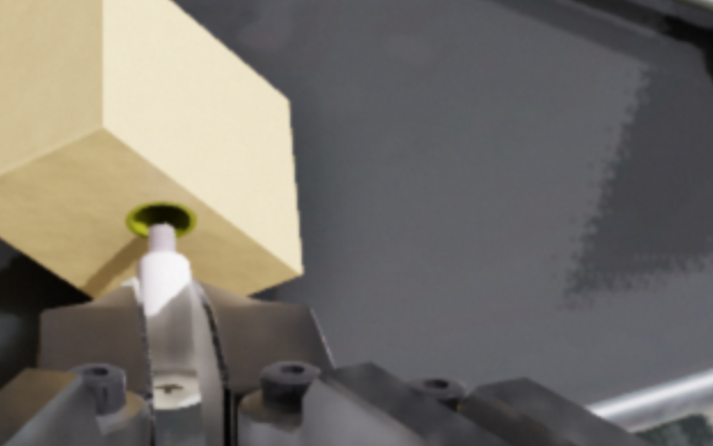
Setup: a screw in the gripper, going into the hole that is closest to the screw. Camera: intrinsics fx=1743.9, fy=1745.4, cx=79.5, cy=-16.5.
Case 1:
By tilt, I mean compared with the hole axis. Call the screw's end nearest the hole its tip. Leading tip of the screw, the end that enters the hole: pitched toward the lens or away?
Toward the lens
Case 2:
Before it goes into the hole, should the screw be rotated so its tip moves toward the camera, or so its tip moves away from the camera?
It should be rotated so its tip moves away from the camera.
